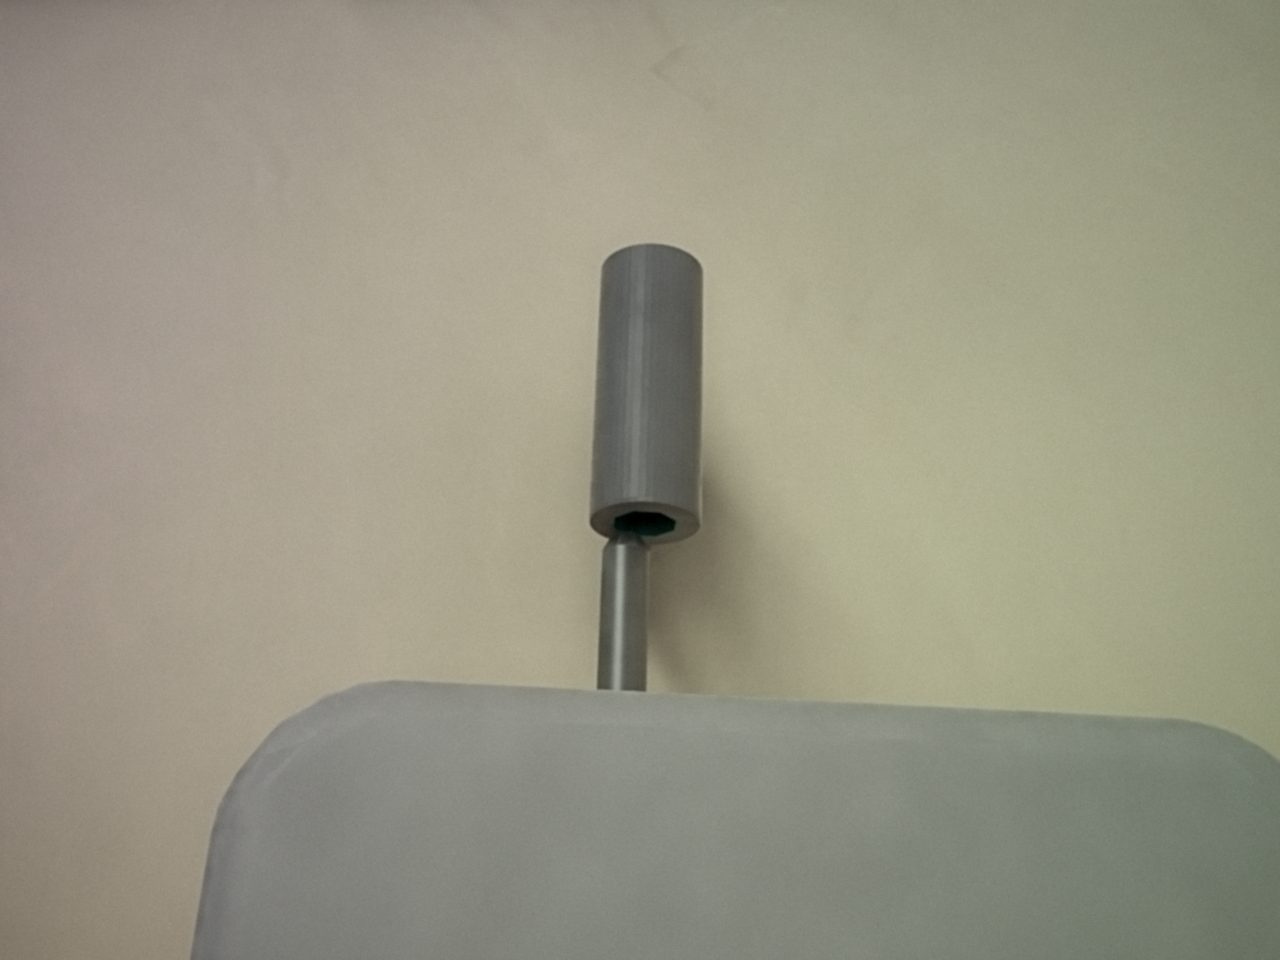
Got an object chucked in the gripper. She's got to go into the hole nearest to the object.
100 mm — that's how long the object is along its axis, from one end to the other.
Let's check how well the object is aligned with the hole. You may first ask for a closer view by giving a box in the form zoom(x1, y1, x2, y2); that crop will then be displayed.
zoom(480, 450, 730, 700)
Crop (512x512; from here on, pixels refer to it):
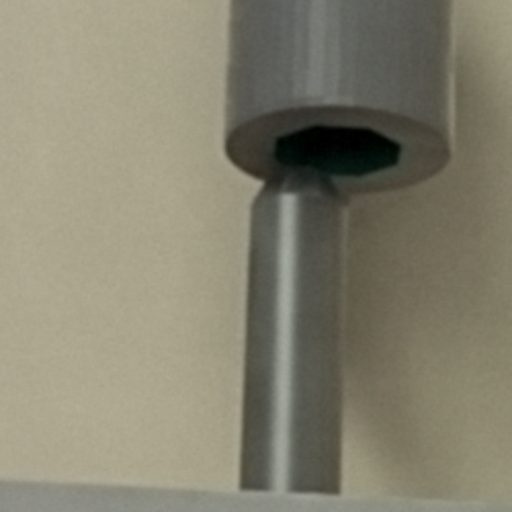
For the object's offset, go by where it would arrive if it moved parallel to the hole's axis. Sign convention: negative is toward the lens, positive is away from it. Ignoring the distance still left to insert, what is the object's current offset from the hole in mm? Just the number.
3.7
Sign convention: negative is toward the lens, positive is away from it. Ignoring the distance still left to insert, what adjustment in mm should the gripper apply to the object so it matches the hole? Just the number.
-3.7
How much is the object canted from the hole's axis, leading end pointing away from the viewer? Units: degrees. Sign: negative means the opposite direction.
0
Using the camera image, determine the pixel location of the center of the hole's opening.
(337, 151)
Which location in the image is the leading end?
(299, 174)
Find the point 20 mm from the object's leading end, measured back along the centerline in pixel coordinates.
(290, 438)
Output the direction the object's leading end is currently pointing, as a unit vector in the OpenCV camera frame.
[0.03, -0.90, 0.43]
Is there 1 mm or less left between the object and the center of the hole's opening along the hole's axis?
yes
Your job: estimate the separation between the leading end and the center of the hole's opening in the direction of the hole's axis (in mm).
0.3 mm
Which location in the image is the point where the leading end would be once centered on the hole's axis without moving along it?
(337, 156)
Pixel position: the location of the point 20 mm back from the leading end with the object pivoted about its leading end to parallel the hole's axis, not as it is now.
(290, 438)
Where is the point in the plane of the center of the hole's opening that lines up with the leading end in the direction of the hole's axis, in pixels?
(299, 170)
